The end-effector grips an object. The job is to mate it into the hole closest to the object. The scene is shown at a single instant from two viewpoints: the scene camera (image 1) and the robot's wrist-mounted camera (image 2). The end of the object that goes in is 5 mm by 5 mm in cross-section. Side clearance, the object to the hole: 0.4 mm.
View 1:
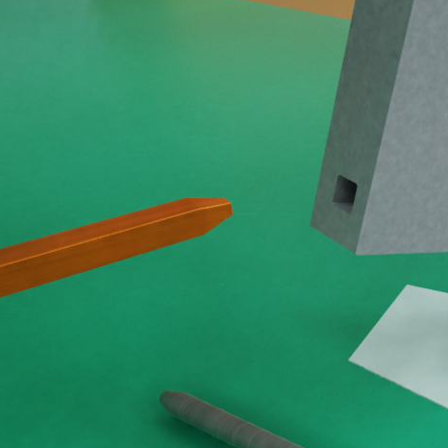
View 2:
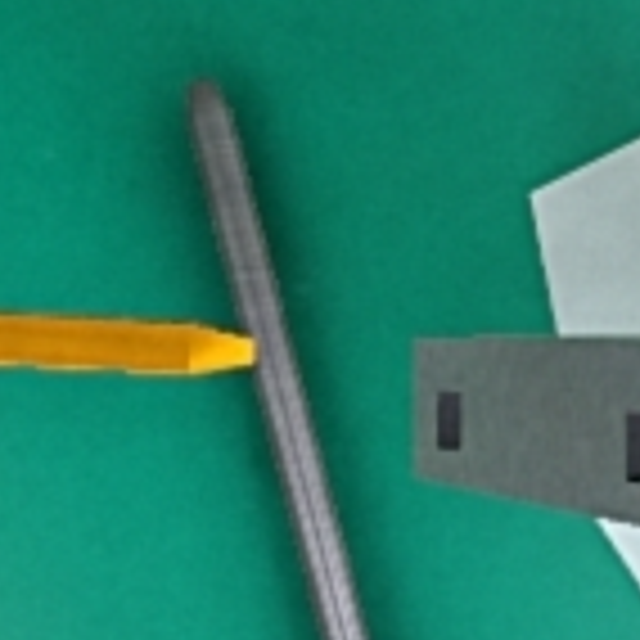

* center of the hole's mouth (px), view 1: [344, 194]
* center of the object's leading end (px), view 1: [229, 206]
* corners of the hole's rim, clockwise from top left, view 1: [338, 174], [357, 184], [351, 215], [332, 204]
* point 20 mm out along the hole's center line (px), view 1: [245, 189]
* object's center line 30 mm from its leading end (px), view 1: [35, 262]
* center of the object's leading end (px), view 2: [255, 351]
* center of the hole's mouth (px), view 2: [449, 421]
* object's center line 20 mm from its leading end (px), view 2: [44, 340]
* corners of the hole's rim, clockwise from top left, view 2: [437, 390], [461, 392], [461, 452], [437, 448]
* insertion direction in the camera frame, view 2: [0.92, -0.02, 0.38]
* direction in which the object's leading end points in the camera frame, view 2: [1.00, 0.05, 0.06]
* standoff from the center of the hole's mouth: 18.1 mm
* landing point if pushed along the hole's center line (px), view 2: [428, 350]
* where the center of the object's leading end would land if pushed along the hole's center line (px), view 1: [317, 208]
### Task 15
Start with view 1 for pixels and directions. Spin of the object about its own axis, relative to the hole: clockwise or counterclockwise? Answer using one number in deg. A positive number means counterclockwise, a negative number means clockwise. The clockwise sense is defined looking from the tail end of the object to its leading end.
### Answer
0
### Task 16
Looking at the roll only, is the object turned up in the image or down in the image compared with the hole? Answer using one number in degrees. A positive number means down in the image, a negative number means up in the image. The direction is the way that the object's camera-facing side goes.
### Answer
0
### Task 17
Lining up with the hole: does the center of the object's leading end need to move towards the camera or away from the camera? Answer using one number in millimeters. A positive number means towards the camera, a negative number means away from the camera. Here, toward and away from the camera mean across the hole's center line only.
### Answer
+8.1
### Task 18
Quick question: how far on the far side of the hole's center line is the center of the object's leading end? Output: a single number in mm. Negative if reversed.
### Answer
+8.1
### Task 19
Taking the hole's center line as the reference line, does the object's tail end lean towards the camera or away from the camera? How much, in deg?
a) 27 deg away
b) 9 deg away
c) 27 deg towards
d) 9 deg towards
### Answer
b
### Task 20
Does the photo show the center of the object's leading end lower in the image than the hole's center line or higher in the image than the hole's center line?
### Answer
lower
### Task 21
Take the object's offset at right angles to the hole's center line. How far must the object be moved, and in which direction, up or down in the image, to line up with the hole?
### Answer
2.7 mm up
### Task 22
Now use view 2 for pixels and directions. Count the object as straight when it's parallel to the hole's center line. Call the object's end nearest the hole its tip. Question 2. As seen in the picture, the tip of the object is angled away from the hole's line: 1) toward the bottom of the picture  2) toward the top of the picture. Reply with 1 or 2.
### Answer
1
